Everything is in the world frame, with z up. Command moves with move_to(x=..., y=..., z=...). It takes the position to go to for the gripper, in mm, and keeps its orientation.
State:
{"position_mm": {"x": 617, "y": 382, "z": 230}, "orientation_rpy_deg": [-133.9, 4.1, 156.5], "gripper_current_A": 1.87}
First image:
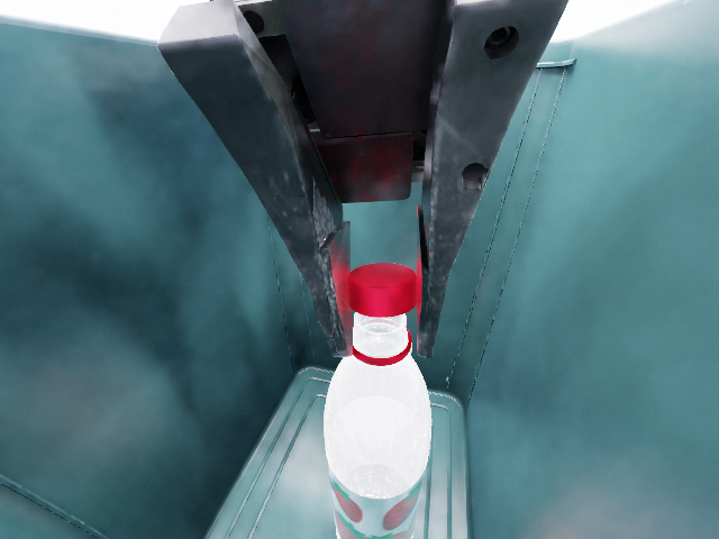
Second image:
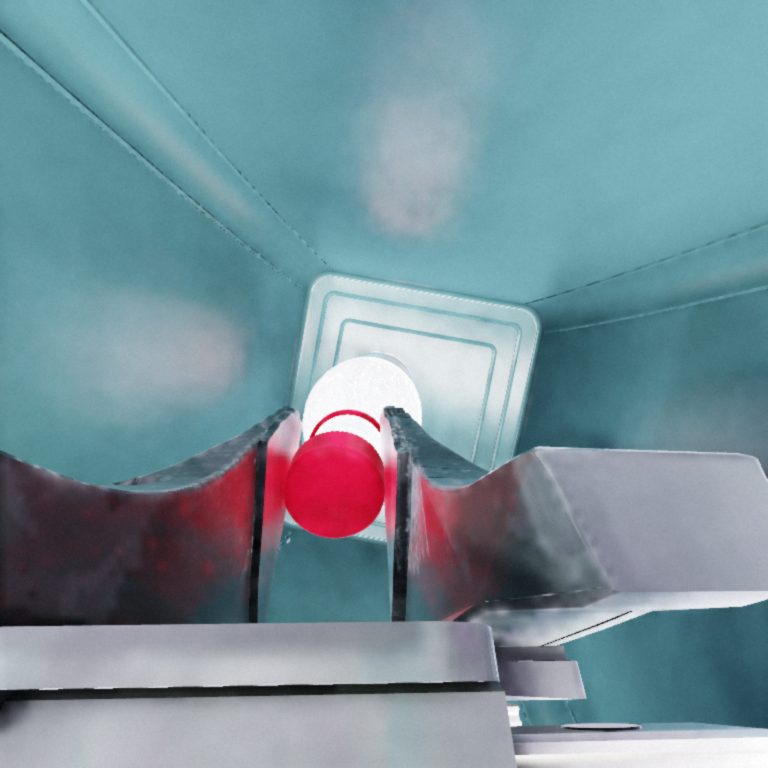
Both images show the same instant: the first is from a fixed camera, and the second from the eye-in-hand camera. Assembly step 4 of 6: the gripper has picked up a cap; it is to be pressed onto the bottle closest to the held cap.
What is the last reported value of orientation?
[-133.9, 4.1, 156.5]
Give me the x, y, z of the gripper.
{"x": 617, "y": 382, "z": 230}
